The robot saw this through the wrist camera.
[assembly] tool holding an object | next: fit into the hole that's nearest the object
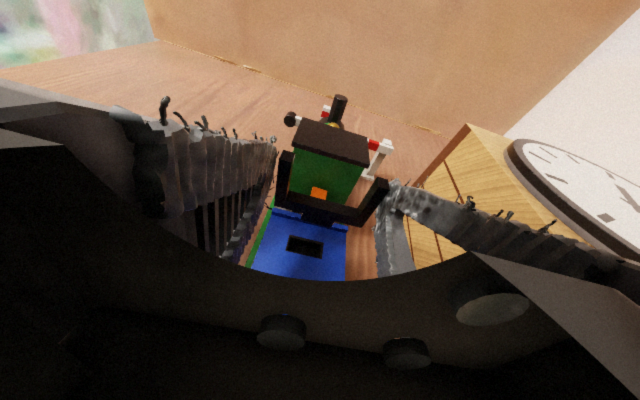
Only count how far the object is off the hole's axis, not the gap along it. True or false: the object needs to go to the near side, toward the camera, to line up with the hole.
True
